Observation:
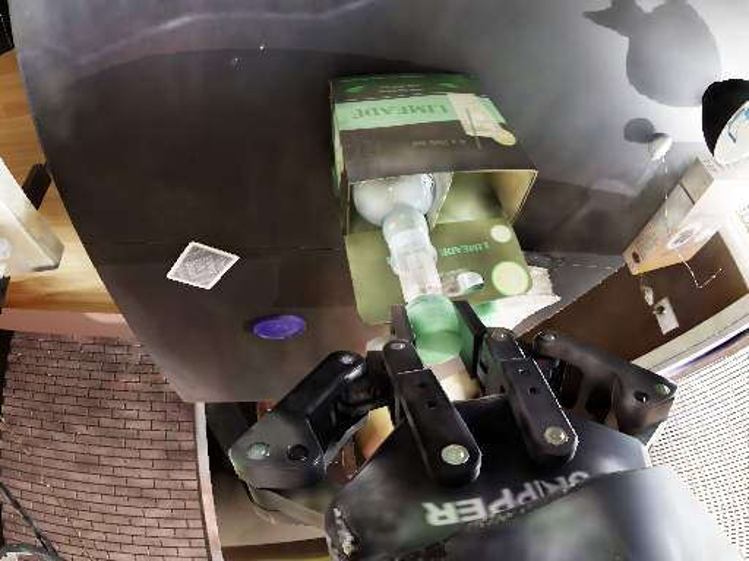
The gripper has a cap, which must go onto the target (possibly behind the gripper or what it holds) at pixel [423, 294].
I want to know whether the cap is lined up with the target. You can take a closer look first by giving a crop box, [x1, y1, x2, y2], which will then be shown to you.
[350, 250, 500, 400]
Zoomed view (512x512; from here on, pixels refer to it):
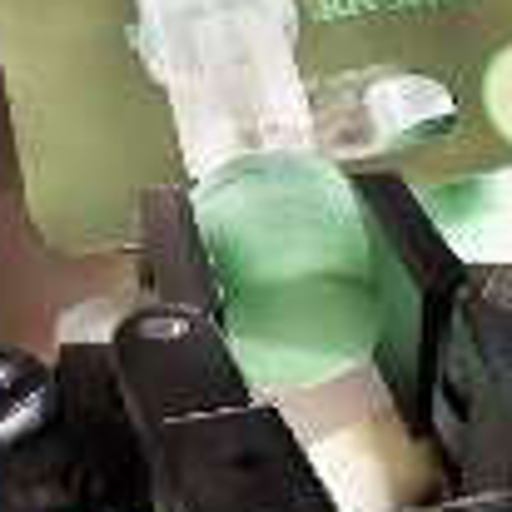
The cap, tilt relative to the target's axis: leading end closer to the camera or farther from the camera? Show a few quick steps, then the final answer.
If it were straight, the cap would be seen about 69° from end-on
It's seen about 46° from end-on
Its back end leans 69 - 46 = 23° closer to the camera, so its leading end points farther from the camera
Answer: Farther
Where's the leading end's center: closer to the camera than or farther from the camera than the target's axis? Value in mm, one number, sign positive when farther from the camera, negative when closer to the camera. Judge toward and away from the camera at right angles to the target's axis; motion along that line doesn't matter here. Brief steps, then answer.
Leading end at (265, 214), target at (249, 152)
Gap along the axis ≈ 10.8 mm
Pushed straight on, it lands at (248, 148)
Its miss has a component of 4.8 px closer to the camera
Scale that way ≈ 2.77 px/mm
Offset = 4.8 / 2.77 = 1.7 mm
Answer: -1.7
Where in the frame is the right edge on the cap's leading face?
(350, 192)
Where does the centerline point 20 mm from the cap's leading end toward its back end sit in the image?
(292, 321)
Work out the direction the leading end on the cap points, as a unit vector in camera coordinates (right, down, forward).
[-0.07, -0.64, 0.77]
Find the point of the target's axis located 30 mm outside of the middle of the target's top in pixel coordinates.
(299, 344)
